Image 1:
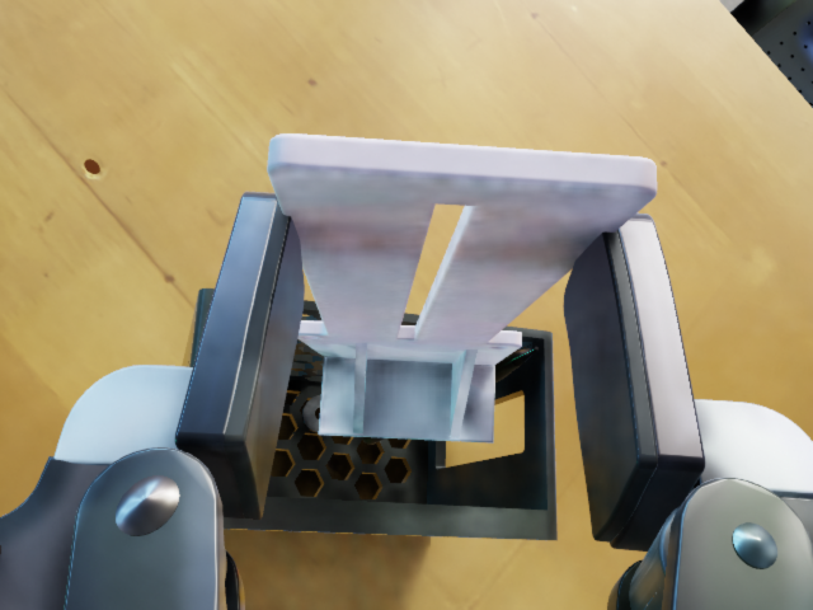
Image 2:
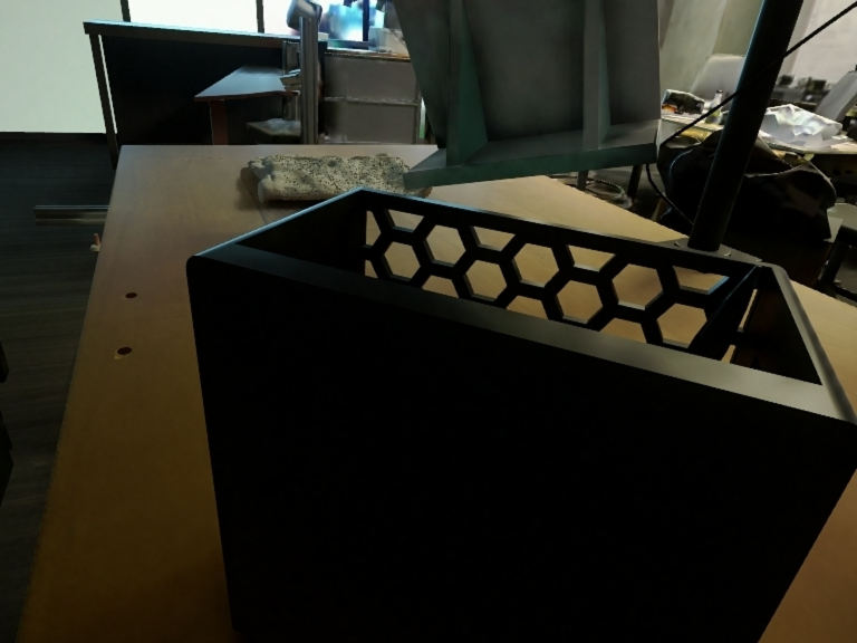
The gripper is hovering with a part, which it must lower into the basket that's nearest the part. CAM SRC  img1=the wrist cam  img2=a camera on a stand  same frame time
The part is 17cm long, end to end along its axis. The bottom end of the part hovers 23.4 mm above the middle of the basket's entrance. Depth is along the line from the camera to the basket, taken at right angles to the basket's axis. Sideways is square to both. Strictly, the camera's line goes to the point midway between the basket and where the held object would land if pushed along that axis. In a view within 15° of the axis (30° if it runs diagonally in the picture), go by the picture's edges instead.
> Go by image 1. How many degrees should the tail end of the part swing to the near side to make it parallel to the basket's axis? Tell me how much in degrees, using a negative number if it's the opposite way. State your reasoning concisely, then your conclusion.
Leading end at (407, 394)
50 mm back along its center line: (419, 377)
If it were straight, that would be at (468, 363)
The difference has a component of 48.0 px to the near side
At about 3.55 px/mm, that's 48.0 / 3.55 = 13.5 mm
Its tail end leans asin(13.5 / 50) = 16° that way, so its leading end points to the far side
Answer: -16
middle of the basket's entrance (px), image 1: (387, 407)
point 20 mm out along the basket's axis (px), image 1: (404, 398)
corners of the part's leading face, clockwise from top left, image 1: (325, 345), (493, 354), (492, 443), (319, 435)
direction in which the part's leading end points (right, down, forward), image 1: [-0.05, 0.20, 0.98]
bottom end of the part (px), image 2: (533, 161)
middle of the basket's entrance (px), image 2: (518, 256)
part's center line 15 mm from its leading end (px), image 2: (526, 94)
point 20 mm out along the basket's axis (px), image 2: (531, 177)
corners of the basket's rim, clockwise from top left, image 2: (233, 244), (361, 189), (771, 267), (824, 386)
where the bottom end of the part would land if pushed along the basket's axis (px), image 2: (518, 255)
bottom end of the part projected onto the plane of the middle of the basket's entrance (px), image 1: (386, 405)

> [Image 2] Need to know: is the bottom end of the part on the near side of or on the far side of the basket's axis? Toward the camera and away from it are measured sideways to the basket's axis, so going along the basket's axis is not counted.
far side

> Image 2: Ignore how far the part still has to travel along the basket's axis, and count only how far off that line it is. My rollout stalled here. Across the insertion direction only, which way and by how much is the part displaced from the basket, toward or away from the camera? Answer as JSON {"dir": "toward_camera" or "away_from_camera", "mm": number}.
{"dir": "away_from_camera", "mm": 0.9}
